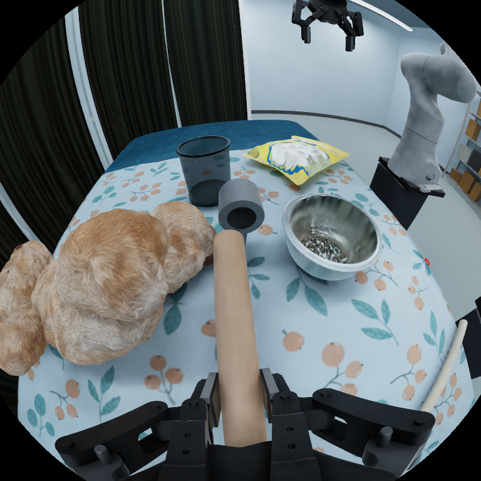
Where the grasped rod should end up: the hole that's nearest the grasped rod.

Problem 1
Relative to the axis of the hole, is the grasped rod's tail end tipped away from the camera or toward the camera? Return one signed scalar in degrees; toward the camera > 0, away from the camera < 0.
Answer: -3.3
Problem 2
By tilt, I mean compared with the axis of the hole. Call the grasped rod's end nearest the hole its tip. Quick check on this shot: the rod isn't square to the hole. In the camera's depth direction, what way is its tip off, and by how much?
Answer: Toward the camera, 3.3°
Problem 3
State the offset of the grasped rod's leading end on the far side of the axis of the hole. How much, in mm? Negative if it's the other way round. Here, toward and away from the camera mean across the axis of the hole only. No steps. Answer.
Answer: -6.8
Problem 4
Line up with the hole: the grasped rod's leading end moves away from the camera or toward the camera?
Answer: Away
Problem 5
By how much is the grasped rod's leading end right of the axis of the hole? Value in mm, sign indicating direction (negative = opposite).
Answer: -14.4
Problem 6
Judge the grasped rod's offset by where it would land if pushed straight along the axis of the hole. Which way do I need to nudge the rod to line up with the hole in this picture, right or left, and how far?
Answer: Right, 14.4 mm
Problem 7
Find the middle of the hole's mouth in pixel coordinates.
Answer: [241, 218]
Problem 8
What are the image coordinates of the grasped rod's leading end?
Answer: [228, 238]
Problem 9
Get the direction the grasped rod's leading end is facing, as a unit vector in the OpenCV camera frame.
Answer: [-0.09, -0.79, 0.61]
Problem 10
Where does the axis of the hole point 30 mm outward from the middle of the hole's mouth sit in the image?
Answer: [244, 240]
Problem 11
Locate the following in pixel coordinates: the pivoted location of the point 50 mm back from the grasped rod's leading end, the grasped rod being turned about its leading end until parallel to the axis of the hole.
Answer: [230, 288]
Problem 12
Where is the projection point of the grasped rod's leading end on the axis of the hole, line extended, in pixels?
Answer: [244, 242]
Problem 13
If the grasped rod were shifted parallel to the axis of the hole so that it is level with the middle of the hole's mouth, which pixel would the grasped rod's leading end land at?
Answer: [227, 214]
